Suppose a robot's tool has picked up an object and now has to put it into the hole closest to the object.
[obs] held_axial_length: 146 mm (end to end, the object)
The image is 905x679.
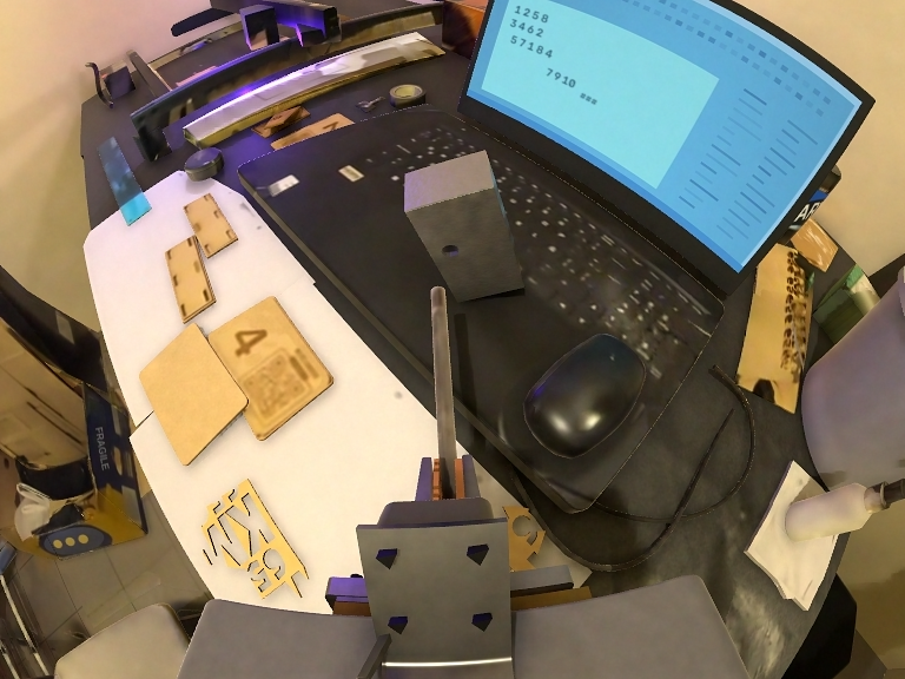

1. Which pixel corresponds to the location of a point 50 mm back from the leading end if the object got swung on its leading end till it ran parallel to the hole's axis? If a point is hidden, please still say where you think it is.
[443, 373]
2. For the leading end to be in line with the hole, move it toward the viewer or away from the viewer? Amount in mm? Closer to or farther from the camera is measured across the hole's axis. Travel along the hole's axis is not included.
Away, 2.6 mm
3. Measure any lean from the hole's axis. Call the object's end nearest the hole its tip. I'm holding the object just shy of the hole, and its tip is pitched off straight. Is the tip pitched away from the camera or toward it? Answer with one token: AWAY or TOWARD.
AWAY
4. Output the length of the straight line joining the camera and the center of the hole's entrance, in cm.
24.4 cm
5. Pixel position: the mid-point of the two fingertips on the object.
[448, 471]
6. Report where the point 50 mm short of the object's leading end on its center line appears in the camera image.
[442, 369]
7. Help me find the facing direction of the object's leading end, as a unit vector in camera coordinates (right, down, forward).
[-0.06, -0.83, 0.55]
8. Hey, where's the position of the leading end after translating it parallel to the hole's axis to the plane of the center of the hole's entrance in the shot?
[435, 249]
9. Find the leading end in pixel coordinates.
[437, 290]
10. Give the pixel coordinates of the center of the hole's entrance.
[450, 250]
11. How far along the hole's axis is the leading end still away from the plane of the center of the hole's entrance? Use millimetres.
31.0 mm
